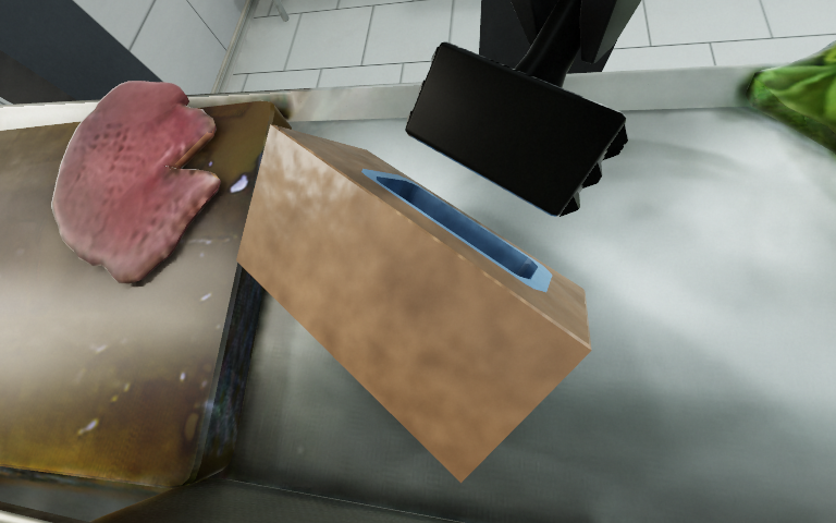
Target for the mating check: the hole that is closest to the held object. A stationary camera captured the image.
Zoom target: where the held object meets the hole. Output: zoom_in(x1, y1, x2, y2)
zoom_in(230, 0, 730, 500)
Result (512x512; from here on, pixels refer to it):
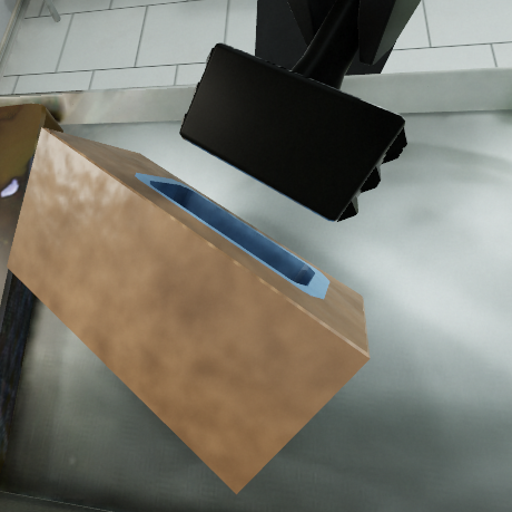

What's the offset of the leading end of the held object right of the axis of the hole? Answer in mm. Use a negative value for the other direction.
0

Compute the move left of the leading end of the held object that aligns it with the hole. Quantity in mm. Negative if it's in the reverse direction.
0

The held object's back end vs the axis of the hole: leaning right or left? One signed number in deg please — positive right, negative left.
-1

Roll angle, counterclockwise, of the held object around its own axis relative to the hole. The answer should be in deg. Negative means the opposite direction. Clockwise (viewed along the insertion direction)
-1

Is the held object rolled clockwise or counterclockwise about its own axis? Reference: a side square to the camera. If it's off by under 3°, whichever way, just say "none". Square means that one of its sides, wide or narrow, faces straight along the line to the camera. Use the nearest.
clockwise

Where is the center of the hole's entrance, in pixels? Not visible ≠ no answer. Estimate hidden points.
(232, 226)

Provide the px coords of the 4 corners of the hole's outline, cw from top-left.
(142, 179), (184, 185), (316, 271), (305, 289)

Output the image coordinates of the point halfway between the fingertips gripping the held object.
(354, 47)

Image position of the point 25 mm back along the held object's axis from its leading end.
(300, 107)

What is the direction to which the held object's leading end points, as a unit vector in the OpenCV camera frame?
[-0.43, 0.81, 0.40]

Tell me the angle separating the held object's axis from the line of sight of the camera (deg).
86

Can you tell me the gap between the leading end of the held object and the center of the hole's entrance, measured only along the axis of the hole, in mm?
19

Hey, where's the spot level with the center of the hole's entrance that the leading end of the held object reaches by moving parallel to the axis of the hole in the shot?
(233, 226)
